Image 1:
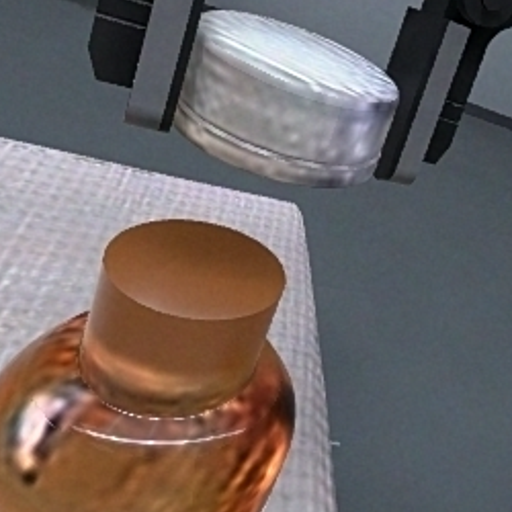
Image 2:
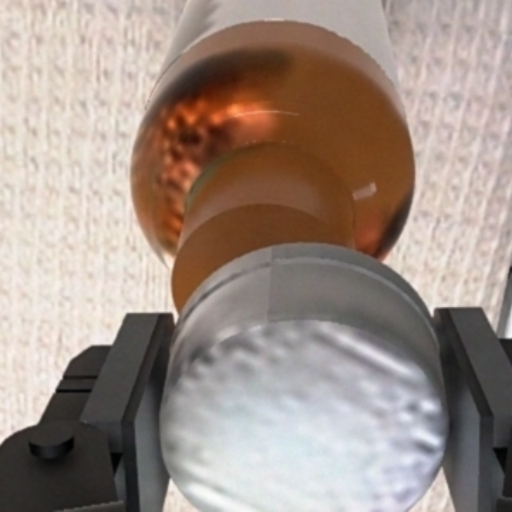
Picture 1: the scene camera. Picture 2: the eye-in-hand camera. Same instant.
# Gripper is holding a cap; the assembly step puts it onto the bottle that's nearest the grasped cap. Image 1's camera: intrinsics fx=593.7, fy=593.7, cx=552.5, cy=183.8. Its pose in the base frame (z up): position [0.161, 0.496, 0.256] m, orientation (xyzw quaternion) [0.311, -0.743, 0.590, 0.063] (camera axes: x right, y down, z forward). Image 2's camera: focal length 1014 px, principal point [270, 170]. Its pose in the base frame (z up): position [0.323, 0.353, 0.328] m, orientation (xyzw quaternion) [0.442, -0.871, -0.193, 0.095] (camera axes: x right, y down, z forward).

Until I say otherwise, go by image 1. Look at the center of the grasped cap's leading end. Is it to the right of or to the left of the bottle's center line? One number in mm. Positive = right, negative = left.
5.3
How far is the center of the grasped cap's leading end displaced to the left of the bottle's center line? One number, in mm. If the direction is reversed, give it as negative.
-5.3
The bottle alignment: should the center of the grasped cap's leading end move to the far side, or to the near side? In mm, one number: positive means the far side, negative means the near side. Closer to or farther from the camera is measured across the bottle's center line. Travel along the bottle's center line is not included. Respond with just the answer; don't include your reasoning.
-7.0
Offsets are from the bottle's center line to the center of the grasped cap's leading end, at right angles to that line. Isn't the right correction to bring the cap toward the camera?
Yes
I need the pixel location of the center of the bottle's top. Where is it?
[202, 265]
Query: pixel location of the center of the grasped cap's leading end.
[279, 136]
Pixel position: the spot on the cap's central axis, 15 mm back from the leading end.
[302, 72]
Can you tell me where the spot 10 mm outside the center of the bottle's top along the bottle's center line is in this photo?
[215, 226]
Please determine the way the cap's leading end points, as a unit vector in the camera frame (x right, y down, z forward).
[-0.45, 0.84, 0.29]
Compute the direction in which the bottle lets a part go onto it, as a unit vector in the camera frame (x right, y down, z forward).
[-0.46, 0.84, 0.30]
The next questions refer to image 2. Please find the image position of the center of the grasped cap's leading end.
[304, 359]
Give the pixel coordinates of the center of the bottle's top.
[264, 287]
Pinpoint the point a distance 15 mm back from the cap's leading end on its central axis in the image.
[306, 422]
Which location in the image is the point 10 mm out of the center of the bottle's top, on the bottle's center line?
[263, 317]
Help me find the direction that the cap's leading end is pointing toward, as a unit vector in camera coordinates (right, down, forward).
[0.01, -0.41, 0.91]
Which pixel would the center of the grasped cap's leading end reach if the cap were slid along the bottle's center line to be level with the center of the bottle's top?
[300, 258]
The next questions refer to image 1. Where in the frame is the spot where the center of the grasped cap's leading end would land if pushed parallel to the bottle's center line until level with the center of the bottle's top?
[235, 253]
